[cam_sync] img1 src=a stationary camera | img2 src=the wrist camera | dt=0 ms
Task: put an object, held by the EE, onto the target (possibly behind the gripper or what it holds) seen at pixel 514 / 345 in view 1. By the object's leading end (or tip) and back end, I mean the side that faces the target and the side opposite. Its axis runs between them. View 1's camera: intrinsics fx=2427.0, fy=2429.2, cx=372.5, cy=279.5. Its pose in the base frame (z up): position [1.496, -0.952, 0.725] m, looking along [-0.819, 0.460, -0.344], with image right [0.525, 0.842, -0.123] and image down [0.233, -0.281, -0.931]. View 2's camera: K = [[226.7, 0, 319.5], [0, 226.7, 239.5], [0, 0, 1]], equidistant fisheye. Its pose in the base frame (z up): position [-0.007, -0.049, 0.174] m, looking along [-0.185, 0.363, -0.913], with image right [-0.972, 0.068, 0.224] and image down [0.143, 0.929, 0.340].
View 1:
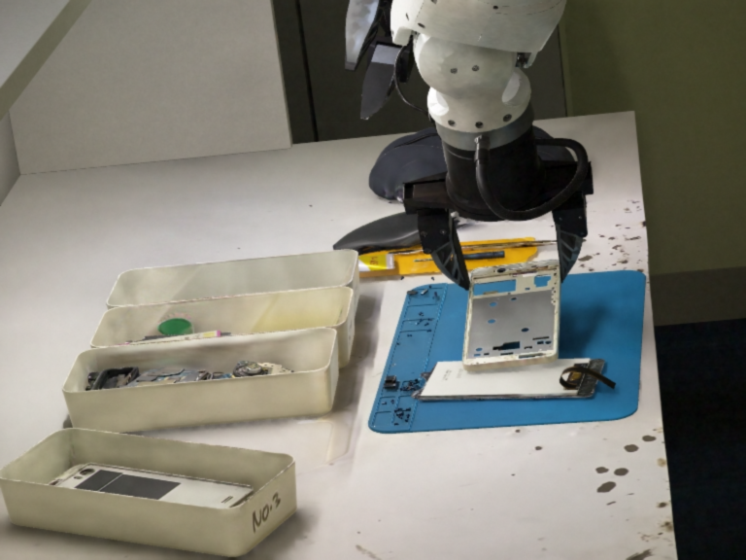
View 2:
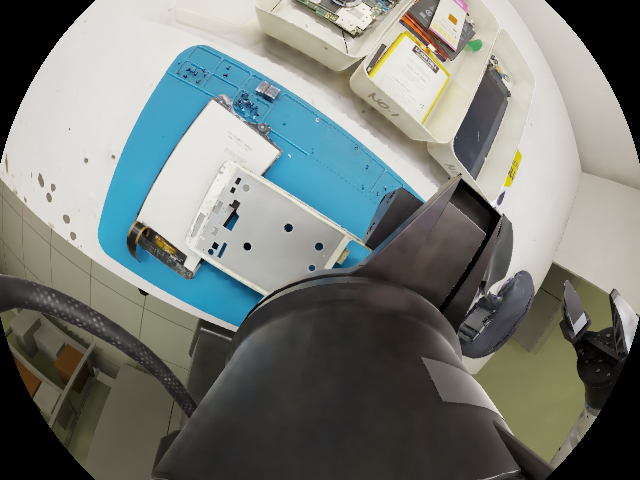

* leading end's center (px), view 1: (513, 316)
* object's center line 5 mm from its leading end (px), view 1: (512, 311)
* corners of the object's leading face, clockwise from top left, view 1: (472, 274), (562, 263), (558, 362), (462, 372)
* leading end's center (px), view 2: (288, 253)
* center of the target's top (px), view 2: (275, 235)
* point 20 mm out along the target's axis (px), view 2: (276, 244)
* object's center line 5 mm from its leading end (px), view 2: (287, 255)
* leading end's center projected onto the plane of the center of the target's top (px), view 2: (285, 243)
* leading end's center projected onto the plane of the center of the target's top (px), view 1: (516, 340)
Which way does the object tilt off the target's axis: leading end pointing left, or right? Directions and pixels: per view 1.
right
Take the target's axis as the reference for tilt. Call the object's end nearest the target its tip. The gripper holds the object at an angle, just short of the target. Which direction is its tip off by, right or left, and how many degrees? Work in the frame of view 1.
Right, 3 degrees
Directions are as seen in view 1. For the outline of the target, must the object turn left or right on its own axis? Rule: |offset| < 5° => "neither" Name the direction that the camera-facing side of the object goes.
neither
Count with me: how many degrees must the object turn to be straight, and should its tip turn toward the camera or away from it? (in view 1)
10 degrees, toward the camera.
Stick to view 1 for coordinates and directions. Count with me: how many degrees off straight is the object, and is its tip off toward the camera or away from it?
10 degrees, away from the camera.
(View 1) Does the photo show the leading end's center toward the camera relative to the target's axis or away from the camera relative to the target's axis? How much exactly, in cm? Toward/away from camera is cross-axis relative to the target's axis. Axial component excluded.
away, 1.0 cm
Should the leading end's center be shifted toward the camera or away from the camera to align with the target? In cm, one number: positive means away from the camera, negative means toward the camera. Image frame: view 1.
-1.0
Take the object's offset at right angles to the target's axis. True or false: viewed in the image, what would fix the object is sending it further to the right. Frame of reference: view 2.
False
